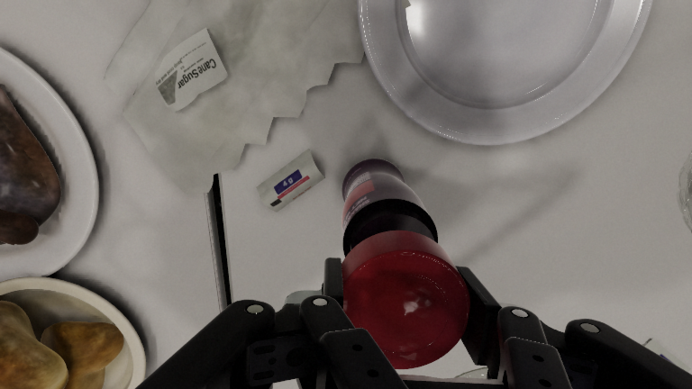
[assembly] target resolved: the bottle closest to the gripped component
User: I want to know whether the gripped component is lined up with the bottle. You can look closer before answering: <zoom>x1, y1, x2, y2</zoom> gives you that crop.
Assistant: <zoom>290, 199, 480, 389</zoom>
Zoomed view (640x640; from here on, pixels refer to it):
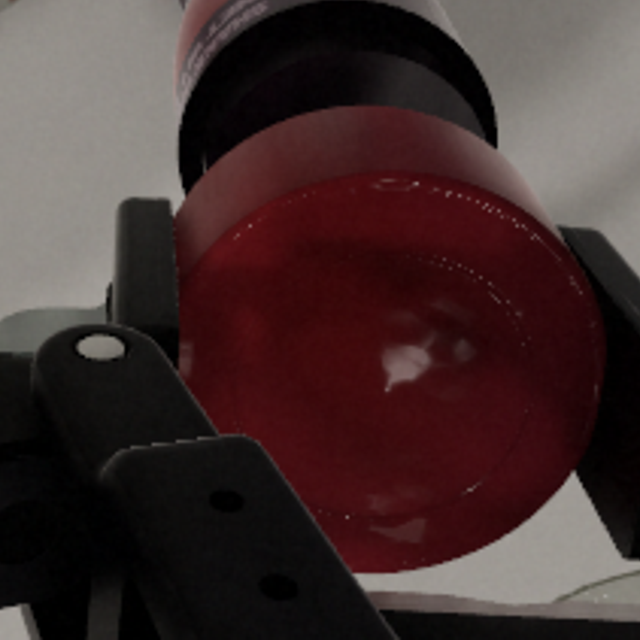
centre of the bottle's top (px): [348, 184]
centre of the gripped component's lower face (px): [357, 294]
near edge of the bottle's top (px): [311, 55]
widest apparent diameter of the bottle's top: 289 px
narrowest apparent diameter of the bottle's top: 256 px
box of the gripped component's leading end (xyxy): [154, 104, 559, 469]
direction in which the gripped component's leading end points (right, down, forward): [-0.01, -0.26, 0.96]
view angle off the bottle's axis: 28°
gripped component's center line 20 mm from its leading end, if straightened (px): [384, 394]
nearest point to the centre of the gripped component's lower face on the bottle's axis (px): [386, 307]
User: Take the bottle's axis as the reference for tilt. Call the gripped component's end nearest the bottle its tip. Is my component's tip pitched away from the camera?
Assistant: Yes.
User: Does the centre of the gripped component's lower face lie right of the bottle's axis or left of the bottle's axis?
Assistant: left
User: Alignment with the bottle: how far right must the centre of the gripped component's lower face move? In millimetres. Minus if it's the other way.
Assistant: 3
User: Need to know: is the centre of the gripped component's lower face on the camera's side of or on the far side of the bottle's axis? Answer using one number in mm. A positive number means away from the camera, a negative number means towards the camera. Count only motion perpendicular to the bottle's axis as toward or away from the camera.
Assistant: -3
